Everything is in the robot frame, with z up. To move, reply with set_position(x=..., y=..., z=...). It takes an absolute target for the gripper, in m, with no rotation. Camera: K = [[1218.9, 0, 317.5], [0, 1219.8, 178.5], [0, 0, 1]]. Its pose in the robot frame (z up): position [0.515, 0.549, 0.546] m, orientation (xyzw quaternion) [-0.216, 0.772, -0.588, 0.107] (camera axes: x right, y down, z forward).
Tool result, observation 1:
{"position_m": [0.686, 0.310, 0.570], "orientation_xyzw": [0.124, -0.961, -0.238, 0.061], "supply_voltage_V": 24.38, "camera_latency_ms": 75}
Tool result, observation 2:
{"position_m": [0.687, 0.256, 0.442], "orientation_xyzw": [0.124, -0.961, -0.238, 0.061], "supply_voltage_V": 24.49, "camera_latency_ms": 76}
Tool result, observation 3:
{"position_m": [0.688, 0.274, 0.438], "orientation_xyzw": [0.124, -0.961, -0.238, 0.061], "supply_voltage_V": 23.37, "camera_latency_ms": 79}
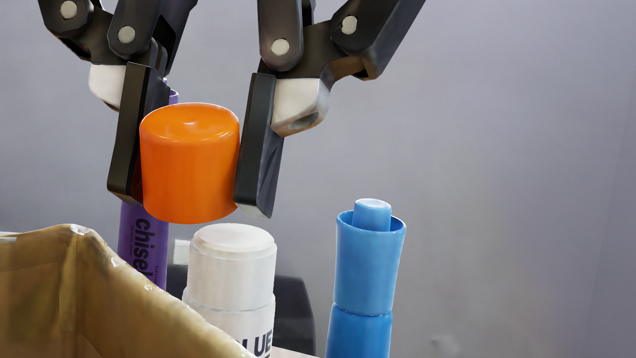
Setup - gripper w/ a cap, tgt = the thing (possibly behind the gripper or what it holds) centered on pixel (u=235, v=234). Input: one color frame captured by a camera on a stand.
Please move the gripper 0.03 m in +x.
set_position(x=0.718, y=0.274, z=0.438)

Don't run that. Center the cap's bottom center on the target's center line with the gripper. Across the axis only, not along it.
set_position(x=0.676, y=0.269, z=0.438)
